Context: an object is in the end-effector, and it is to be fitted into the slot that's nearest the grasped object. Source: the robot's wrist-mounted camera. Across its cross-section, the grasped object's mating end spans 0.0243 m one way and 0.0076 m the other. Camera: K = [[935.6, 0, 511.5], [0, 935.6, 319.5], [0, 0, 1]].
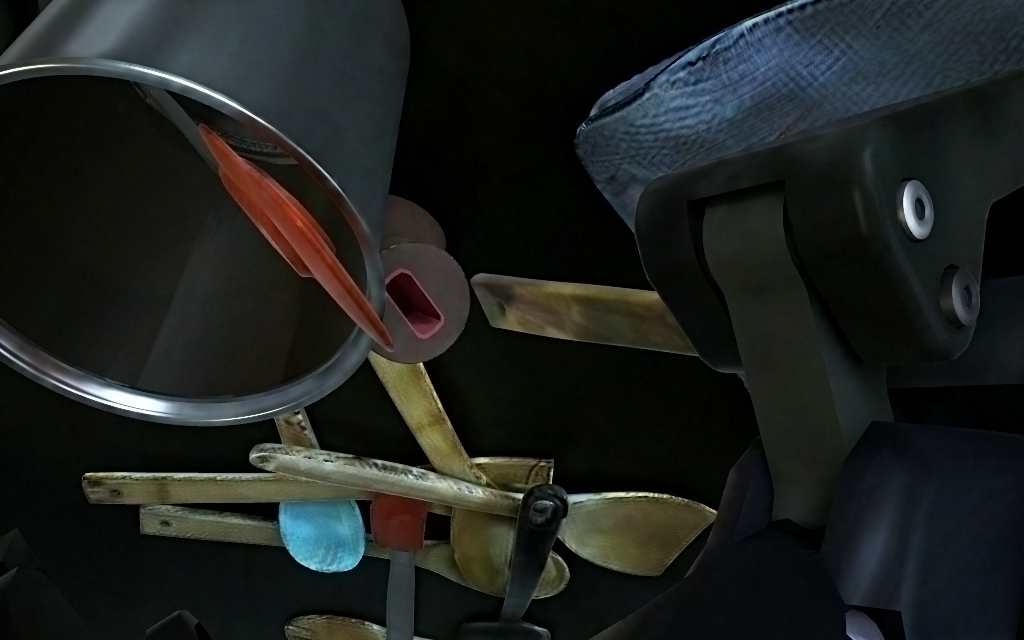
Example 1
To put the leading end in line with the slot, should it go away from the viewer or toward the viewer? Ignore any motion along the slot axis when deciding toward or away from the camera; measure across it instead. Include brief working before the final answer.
Leading end at (485, 299), slot at (413, 303)
Gap along the axis ≈ 22.4 mm
Pushed straight in, it lands at (465, 293)
Its miss has a component of 45.3 px away from the viewer
Scale that way ≈ 2.12 px/mm
Offset = 45.3 / 2.12 = 21.4 mm
=> Toward

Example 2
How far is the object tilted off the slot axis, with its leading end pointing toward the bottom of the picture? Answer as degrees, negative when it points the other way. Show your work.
Leading end at (485, 299)
50 mm back along its center line: (539, 306)
If it were straight, that would be at (538, 316)
The difference has a component of 10.5 px toward the top of the picture
At about 2.66 px/mm, that's 10.5 / 2.66 = 3.9 mm
Its back end leans asin(3.9 / 50) = 4° that way, so its leading end points toward the bottom of the picture
=> +4

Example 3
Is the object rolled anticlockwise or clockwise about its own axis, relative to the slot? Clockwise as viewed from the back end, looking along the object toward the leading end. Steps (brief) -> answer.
Across its leading end, its midline runs from (473, 275) to (496, 324)
Matched to the slot, that would run from (469, 278) to (500, 321)
So it's rolled about 11° clockwise
=> Clockwise
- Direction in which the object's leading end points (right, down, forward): [-0.43, -0.07, 0.90]
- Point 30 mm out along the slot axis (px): (438, 313)
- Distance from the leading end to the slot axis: 24.4 mm
